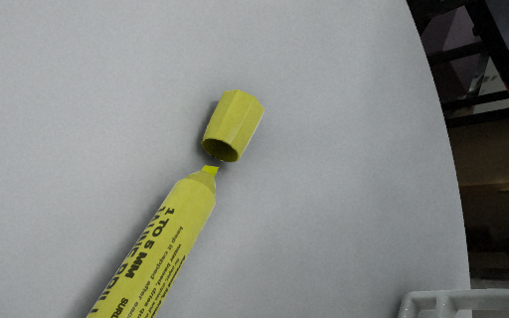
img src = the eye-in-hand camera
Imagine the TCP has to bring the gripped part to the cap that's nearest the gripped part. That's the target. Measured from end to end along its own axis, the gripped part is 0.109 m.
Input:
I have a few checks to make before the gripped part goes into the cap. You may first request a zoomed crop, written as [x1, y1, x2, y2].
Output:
[150, 90, 300, 240]
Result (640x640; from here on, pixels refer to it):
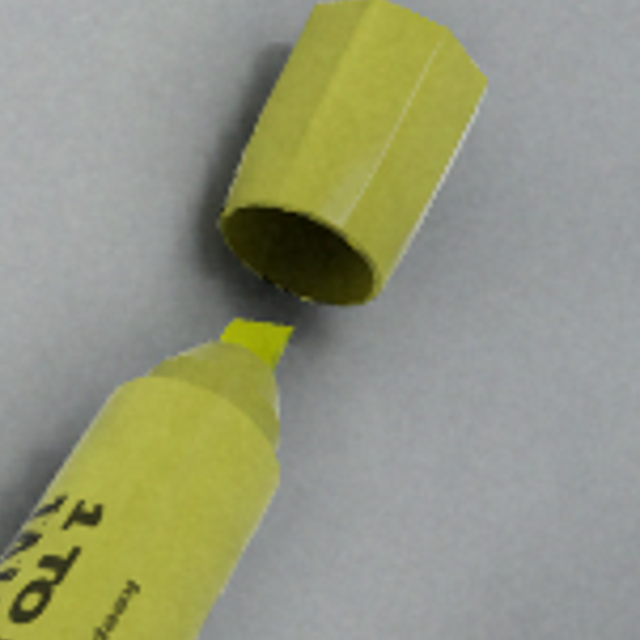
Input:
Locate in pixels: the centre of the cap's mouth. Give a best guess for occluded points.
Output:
[299, 255]
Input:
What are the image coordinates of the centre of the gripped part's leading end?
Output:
[273, 321]
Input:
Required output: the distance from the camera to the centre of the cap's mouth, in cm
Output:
19.5 cm
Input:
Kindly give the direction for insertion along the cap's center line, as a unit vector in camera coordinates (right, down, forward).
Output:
[0.37, -0.80, 0.47]
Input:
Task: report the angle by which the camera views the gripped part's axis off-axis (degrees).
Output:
50 degrees
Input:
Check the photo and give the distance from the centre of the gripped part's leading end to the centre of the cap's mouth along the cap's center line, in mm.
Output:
7.2 mm
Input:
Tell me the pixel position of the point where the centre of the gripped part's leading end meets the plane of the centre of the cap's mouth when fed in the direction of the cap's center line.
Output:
[305, 256]
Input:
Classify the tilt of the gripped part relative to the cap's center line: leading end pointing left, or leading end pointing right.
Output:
Right
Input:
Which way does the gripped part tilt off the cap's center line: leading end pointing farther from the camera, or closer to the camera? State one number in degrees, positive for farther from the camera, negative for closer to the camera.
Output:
14
